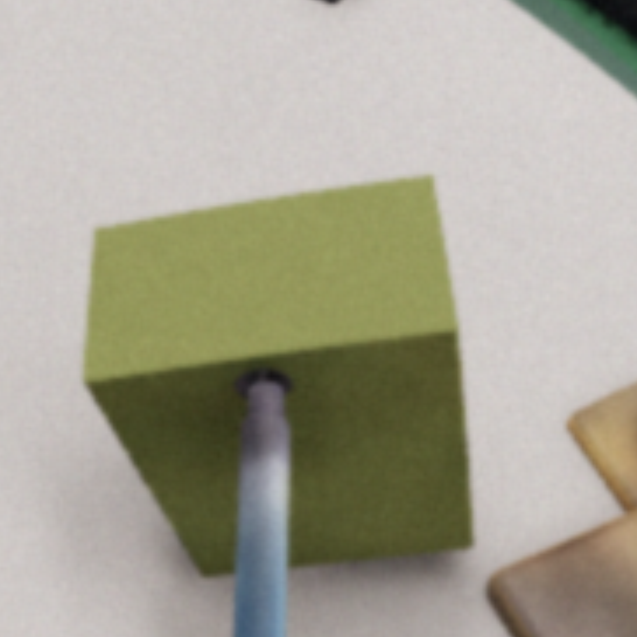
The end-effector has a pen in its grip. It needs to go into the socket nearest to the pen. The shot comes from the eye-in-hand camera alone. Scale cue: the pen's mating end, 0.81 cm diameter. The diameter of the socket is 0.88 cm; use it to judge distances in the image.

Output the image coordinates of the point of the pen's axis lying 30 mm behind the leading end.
(261, 558)

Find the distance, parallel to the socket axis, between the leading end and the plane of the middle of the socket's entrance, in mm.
3 mm

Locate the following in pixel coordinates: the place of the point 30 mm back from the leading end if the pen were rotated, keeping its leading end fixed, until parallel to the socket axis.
(272, 551)

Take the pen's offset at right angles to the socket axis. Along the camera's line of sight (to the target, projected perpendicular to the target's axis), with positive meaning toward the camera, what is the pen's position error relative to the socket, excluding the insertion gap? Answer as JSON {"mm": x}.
{"mm": 3}

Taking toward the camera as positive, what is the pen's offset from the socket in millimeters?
3 mm

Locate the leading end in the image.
(266, 390)

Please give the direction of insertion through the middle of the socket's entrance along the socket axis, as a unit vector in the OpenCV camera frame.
[-0.02, -0.91, 0.42]

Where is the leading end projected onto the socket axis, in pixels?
(264, 399)

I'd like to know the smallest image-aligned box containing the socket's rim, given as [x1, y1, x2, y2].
[237, 370, 288, 399]

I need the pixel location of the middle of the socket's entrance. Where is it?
(263, 385)

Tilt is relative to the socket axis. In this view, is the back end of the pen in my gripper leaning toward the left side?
Yes

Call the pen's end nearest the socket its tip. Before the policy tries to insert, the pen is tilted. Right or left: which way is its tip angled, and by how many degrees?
Right, 3 degrees

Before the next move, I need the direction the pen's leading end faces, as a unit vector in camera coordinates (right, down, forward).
[0.03, -0.94, 0.33]

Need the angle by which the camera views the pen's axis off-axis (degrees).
61°

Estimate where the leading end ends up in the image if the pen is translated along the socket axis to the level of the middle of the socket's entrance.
(266, 376)

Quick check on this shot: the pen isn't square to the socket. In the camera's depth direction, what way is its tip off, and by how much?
Toward the camera, 5°

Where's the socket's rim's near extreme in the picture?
(262, 370)
